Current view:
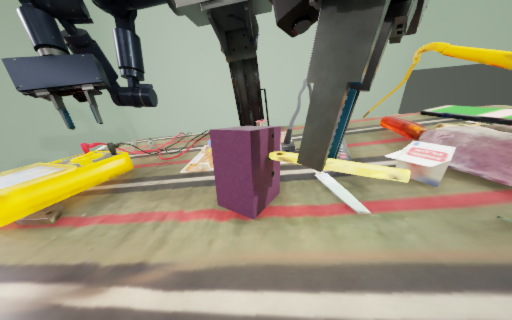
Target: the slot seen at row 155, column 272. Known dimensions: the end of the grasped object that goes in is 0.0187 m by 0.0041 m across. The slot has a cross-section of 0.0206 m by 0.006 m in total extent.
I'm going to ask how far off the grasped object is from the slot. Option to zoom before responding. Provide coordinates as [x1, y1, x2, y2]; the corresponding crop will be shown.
[230, 60, 380, 210]
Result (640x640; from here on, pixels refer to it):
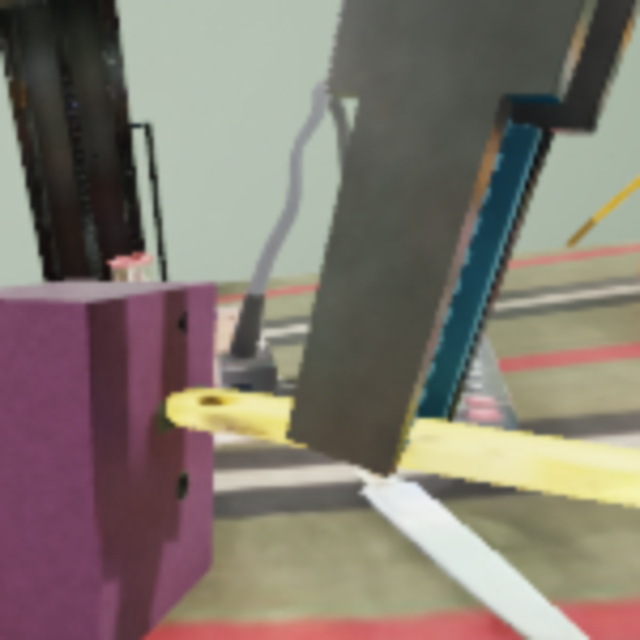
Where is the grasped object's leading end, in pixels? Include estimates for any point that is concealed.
[174, 402]
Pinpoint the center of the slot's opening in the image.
[183, 407]
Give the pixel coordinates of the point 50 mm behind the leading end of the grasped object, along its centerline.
[430, 443]
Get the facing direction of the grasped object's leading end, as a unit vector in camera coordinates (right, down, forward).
[-0.77, -0.16, 0.62]
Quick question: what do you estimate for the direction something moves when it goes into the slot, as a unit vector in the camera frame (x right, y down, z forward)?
[-0.84, -0.13, 0.52]
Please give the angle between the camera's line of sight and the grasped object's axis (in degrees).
57 degrees
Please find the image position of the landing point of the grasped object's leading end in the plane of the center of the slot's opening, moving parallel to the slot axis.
[168, 401]
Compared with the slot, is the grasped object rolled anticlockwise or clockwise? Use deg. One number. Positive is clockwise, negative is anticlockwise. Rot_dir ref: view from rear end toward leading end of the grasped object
0
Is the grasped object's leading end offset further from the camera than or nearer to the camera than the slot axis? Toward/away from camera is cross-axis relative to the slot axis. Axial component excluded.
Nearer
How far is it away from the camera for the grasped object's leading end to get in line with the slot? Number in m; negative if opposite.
0.008
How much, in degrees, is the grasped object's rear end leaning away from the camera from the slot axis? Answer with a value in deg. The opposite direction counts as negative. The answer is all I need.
-7
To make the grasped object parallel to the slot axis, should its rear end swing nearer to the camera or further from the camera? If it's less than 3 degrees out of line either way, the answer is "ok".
Further
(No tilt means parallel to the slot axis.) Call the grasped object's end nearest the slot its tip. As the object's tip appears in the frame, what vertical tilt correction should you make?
Tip tilted down
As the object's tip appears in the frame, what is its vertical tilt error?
Tip tilted up
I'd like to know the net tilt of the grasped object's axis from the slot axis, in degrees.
8 degrees
